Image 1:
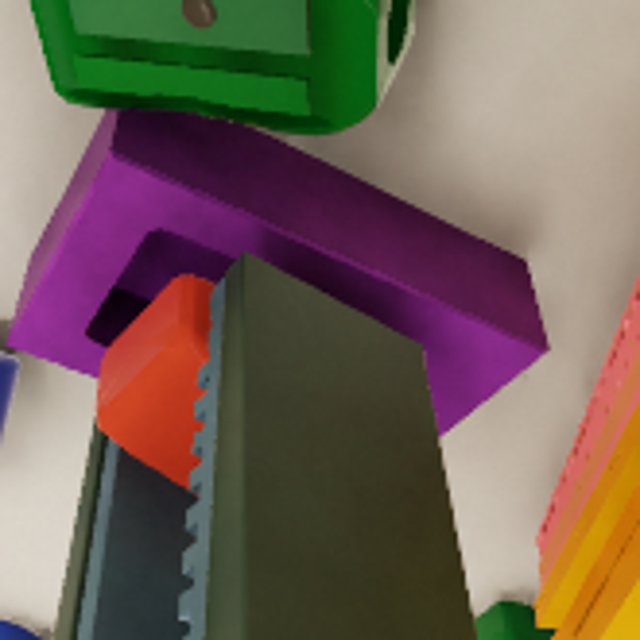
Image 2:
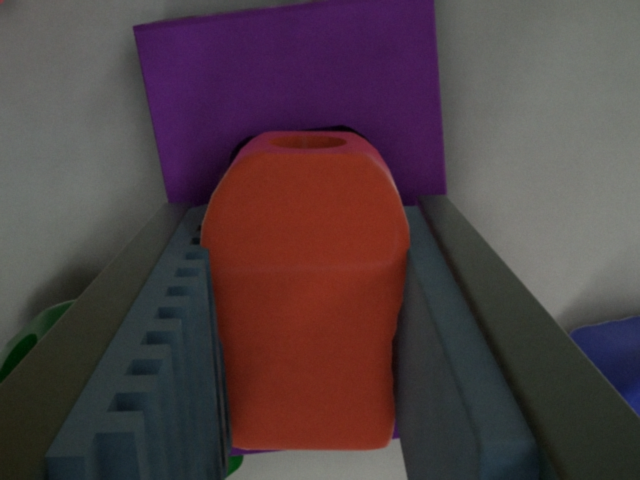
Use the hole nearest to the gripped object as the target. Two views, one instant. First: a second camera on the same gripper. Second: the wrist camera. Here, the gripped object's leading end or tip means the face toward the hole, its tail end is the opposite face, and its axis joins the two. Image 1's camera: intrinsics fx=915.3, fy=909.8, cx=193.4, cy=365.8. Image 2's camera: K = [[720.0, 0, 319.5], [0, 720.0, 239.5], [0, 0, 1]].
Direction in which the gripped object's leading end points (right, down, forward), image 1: [0.03, -0.76, 0.65]
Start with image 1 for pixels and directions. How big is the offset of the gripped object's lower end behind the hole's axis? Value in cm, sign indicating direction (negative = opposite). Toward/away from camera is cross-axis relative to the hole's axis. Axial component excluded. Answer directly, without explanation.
0.05
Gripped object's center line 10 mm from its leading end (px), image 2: (307, 311)
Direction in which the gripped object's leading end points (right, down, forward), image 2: [0.01, -0.30, 0.95]
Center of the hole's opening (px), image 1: (250, 339)
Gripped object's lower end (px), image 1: (263, 375)
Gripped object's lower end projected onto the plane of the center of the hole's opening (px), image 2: (309, 261)
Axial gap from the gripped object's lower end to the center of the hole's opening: 0.52 cm
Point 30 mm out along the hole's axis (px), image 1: (242, 556)
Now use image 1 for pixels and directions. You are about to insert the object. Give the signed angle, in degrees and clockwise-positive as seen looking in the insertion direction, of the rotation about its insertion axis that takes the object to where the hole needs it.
-7.3°
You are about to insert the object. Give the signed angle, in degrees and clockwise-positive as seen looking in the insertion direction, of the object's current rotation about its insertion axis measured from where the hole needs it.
+7.3°
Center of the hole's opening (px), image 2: (314, 273)
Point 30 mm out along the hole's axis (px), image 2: (311, 405)
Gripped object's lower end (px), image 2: (309, 277)
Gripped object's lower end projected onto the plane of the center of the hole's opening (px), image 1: (264, 343)
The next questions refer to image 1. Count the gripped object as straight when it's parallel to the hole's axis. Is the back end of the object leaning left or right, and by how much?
Right, 1.9°
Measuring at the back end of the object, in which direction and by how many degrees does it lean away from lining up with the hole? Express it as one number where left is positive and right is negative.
-1.9°
